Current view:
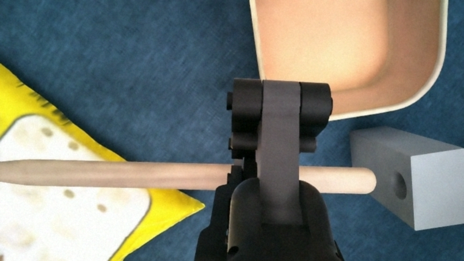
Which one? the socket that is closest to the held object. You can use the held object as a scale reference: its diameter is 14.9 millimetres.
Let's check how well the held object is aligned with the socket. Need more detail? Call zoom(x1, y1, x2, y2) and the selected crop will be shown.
zoom(264, 50, 464, 250)
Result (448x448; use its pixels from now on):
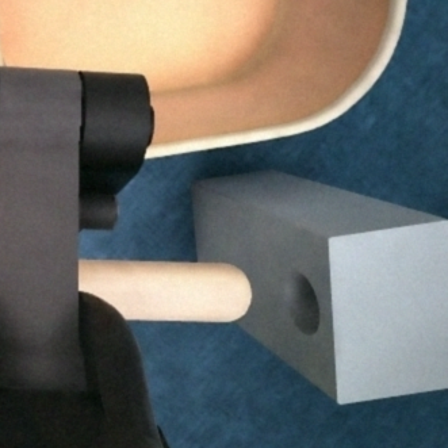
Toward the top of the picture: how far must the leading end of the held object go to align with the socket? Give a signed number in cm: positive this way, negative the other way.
-0.47
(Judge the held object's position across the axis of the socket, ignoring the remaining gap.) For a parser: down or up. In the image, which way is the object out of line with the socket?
up
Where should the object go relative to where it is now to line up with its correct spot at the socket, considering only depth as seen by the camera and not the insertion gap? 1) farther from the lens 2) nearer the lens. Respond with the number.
1
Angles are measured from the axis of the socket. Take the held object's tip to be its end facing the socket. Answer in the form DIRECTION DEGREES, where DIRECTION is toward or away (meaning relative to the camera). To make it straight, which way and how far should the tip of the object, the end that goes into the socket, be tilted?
toward 6
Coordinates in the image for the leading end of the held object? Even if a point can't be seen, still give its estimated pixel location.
(243, 292)
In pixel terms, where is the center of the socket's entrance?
(301, 302)
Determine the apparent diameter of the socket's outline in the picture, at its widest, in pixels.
67 px
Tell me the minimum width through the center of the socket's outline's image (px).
31 px
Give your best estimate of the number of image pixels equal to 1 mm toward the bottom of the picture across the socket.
3.8
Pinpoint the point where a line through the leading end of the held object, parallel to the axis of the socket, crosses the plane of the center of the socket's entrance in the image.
(316, 282)
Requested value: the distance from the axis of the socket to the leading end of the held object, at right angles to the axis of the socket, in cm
1.15 cm
